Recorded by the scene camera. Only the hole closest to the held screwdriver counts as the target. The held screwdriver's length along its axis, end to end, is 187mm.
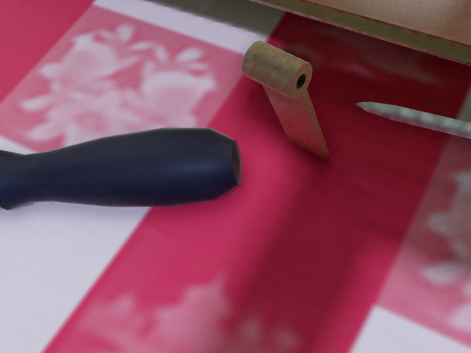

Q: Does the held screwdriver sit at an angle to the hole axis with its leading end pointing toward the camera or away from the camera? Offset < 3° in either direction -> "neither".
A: neither
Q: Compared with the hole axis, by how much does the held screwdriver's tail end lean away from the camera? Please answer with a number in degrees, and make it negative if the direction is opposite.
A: 1.0
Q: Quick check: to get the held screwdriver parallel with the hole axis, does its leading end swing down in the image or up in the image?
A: up
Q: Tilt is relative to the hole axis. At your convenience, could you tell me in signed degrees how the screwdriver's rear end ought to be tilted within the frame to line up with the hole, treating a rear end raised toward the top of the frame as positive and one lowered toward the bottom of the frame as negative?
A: -11.5°
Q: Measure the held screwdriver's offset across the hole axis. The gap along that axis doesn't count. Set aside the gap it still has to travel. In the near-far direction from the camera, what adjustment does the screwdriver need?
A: Move it farther from the camera.
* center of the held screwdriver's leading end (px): [356, 103]
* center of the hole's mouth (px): [301, 81]
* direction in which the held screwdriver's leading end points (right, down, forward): [-0.88, -0.28, 0.39]
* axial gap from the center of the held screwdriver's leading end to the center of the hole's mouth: 21.5 mm
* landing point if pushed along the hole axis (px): [301, 77]
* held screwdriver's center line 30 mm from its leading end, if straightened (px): [442, 145]
